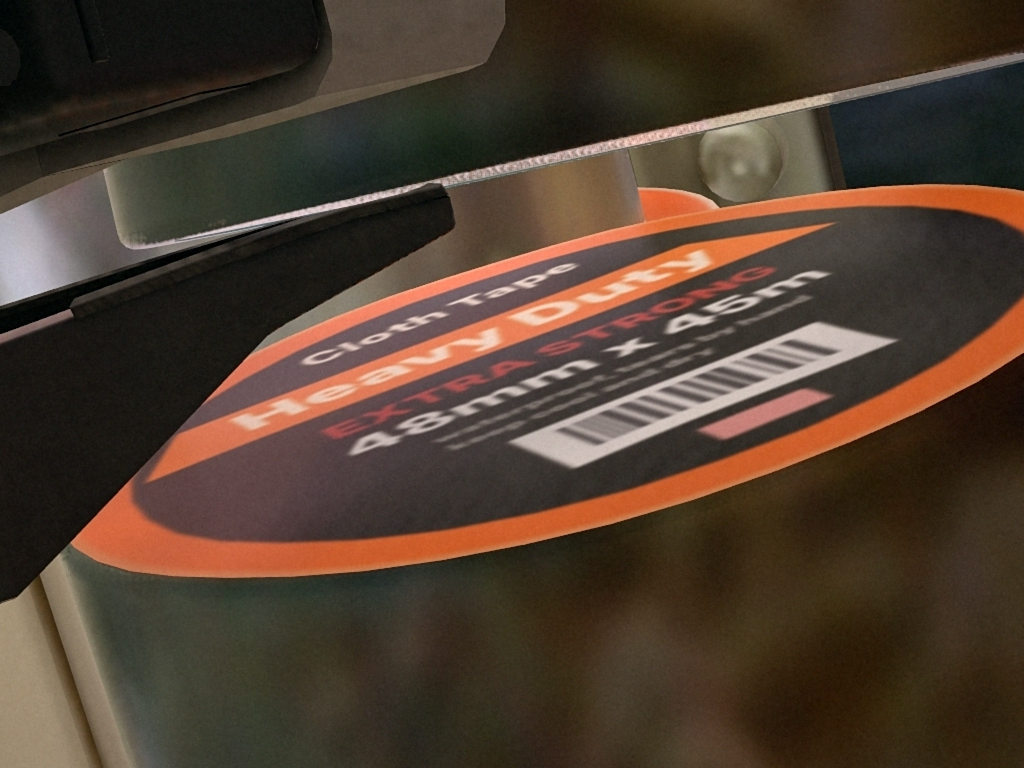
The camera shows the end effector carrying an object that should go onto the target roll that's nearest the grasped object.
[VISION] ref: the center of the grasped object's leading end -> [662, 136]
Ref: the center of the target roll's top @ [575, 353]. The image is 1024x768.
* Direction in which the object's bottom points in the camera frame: [0.21, 0.98, 0.07]
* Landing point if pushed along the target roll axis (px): [708, 314]
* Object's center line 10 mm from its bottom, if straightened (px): [641, 51]
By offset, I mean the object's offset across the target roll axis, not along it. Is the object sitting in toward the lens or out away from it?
out
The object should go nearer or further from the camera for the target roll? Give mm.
Nearer, 1.9 mm.
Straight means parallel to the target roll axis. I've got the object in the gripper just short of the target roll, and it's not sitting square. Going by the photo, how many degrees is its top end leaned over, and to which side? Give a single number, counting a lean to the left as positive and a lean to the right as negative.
-3°
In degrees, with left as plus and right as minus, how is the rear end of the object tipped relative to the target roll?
-3°
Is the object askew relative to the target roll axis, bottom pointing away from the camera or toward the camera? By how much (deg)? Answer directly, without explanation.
11° toward
